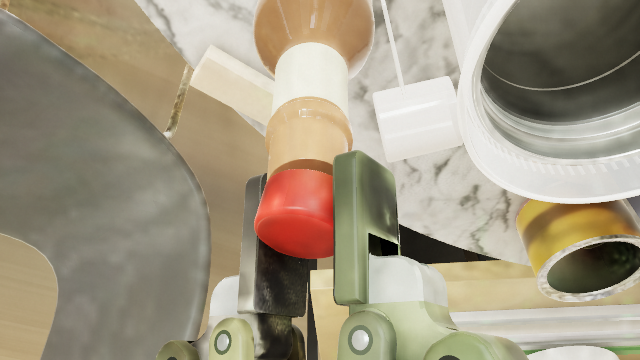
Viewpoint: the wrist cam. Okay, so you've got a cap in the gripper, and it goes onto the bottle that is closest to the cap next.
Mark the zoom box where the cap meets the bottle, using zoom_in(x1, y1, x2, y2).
zoom_in(250, 120, 400, 270)
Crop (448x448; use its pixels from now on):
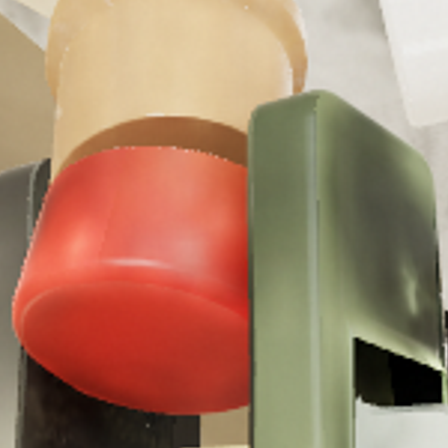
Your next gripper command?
Tilt the cap's tail end 7.9° to the right and 10.2° toward the viewer, pivoting on its leading end. Move the cap 1 mm to the left. Then guide it straight on.
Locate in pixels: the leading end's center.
(178, 230)
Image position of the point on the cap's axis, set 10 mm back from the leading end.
(161, 328)
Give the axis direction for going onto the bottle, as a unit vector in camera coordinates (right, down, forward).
[-0.01, -0.70, 0.71]
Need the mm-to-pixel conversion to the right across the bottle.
11.0
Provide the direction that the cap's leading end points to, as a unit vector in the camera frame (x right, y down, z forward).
[0.13, -0.81, 0.57]
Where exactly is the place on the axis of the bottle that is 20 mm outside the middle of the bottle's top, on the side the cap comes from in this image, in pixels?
(170, 386)
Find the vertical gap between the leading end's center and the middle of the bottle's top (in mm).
3 mm
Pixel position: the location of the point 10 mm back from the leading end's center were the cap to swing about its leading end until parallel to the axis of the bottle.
(177, 317)
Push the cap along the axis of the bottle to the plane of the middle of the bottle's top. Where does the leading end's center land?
(178, 207)
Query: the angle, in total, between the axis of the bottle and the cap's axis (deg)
12.9°
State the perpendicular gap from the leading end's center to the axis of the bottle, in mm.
1 mm
